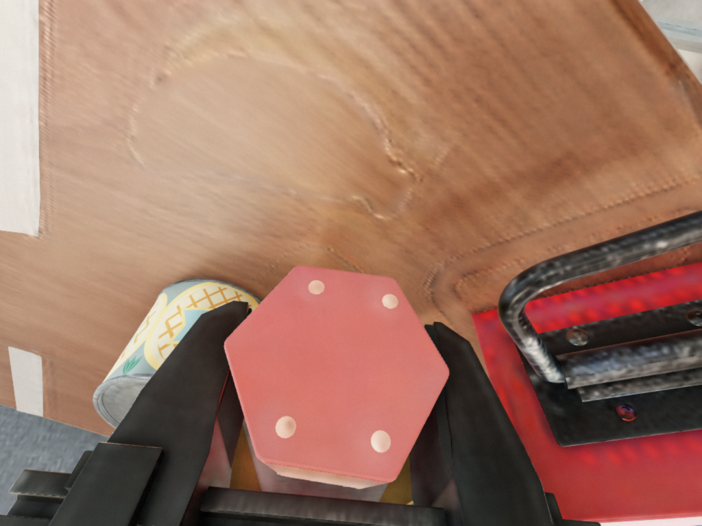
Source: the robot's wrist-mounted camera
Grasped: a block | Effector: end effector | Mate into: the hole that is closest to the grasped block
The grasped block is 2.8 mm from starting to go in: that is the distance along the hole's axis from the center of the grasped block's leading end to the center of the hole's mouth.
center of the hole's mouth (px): (328, 405)
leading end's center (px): (329, 404)
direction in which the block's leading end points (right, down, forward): [-0.09, 0.55, 0.83]
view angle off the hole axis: 15°
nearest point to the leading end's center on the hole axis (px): (329, 402)
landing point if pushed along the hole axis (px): (329, 407)
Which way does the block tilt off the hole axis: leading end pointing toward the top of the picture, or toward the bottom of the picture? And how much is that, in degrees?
up, 3°
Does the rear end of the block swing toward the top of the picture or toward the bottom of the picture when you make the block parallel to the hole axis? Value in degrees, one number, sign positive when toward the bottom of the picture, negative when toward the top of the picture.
-3
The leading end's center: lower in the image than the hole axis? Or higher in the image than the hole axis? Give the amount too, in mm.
0 mm
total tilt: 3°
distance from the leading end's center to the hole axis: 0 mm
